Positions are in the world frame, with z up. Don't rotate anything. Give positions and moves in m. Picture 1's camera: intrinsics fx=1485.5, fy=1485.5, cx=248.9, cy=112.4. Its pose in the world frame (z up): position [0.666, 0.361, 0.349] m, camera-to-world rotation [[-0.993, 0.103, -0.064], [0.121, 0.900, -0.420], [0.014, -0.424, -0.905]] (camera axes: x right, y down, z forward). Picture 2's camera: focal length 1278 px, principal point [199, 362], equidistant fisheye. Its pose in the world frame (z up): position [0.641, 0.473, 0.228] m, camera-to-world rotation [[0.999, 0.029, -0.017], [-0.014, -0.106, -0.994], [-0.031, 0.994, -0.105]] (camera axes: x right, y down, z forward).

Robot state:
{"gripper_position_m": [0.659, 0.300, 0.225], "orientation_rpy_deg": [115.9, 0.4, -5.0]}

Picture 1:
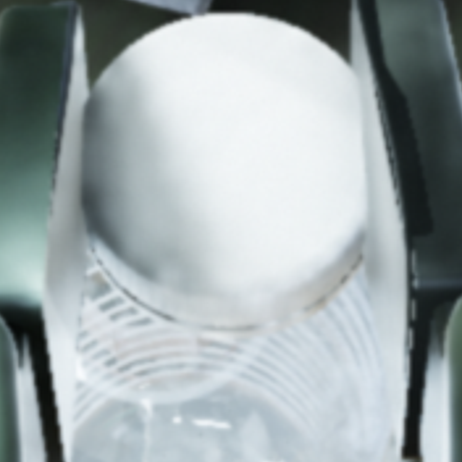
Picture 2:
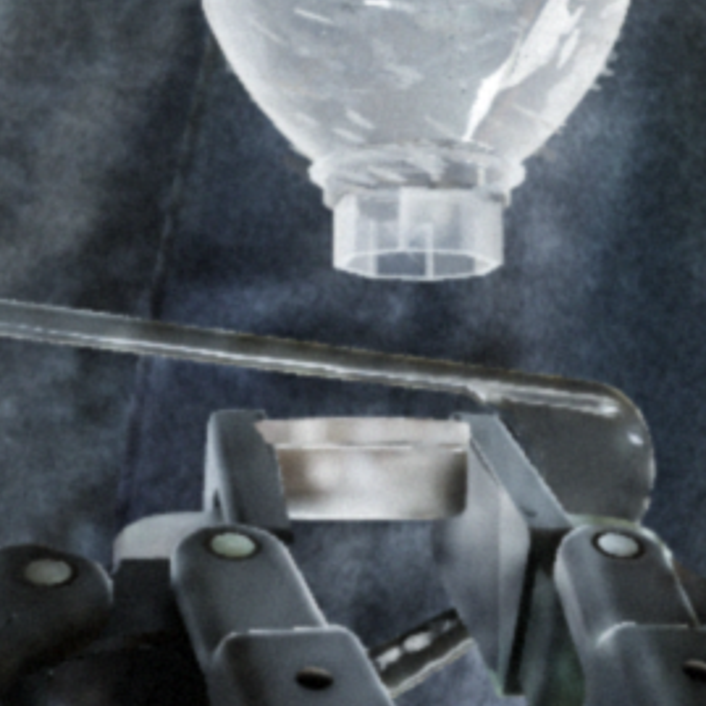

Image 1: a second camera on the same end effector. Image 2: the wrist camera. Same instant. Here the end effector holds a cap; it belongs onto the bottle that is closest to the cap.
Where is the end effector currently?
[0.659, 0.300, 0.225]

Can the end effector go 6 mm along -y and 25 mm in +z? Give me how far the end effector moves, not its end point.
[0.000, -0.006, 0.025]
